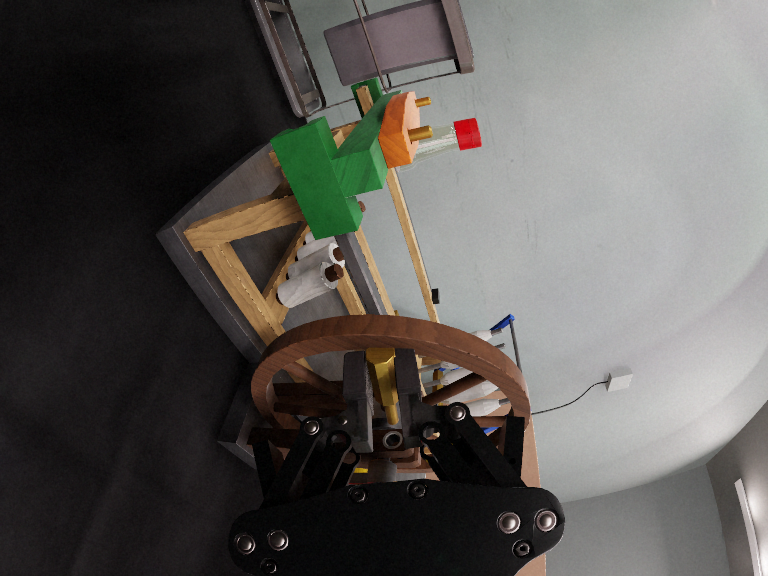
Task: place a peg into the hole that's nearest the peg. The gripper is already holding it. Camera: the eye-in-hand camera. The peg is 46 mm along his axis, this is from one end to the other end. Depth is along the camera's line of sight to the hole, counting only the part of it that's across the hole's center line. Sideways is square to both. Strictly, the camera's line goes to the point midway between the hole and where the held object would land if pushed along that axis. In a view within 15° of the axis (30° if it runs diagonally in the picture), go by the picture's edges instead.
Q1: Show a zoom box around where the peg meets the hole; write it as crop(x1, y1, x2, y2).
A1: crop(320, 370, 420, 470)
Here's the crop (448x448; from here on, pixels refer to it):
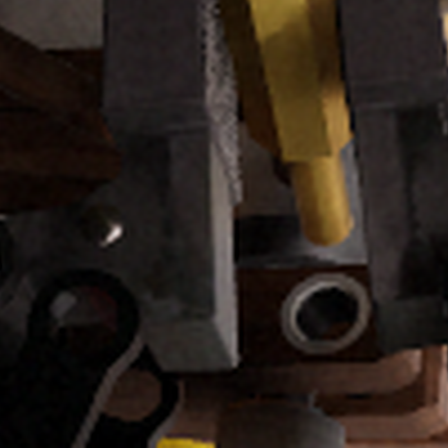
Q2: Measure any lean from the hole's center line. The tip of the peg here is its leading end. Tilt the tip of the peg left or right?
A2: Right
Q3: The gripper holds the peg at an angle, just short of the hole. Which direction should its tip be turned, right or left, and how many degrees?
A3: Right, 11.0 degrees
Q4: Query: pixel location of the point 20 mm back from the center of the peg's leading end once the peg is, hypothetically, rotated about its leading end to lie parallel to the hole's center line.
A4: (259, 123)
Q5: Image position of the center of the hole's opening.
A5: (325, 313)
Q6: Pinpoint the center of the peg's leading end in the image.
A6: (327, 228)
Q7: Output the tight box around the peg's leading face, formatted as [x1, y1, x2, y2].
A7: [302, 207, 352, 250]
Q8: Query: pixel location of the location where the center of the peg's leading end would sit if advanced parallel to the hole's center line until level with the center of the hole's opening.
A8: (339, 246)
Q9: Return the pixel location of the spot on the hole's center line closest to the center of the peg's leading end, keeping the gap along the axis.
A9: (313, 297)
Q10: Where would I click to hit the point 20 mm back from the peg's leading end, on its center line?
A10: (305, 115)
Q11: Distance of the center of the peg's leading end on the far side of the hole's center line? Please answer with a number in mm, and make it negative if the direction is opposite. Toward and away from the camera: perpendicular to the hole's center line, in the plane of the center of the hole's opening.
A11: 6
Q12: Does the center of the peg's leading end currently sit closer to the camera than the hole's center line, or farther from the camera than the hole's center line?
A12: Farther
